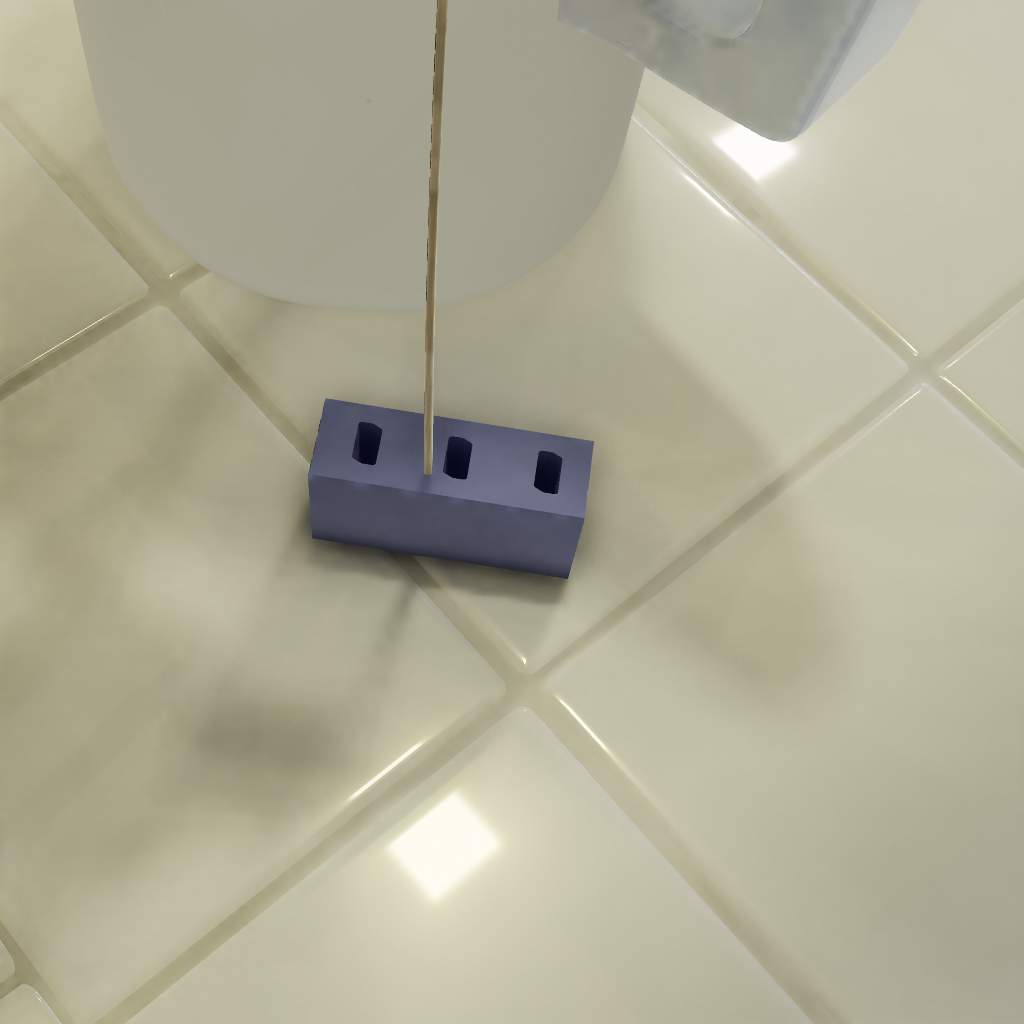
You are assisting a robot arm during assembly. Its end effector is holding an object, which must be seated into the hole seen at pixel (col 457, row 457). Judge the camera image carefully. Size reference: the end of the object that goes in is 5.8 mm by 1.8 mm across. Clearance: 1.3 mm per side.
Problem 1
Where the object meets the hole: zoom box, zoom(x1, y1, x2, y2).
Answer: zoom(350, 380, 530, 560)
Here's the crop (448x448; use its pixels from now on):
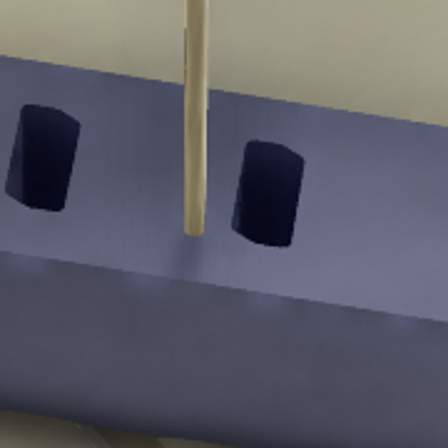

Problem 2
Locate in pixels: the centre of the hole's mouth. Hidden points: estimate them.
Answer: (268, 193)

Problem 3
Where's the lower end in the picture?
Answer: (195, 206)

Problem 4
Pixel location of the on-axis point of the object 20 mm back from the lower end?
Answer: (203, 53)

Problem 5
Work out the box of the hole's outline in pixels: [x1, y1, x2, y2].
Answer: [231, 140, 304, 247]

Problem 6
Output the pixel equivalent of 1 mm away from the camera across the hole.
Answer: 12.2

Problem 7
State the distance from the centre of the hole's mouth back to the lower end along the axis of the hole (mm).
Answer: 5.8 mm

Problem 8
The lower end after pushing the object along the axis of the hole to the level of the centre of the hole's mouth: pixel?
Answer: (192, 245)

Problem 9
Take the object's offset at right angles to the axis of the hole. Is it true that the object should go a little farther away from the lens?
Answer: Yes

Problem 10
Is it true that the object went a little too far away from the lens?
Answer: No

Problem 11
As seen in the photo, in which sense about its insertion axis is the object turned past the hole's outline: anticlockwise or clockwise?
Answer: anticlockwise

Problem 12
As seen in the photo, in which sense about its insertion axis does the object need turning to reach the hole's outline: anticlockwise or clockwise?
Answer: clockwise

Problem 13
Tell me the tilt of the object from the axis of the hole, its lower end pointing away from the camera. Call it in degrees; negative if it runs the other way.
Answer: -1.1

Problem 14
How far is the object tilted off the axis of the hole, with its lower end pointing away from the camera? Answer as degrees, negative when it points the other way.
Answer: -1.1
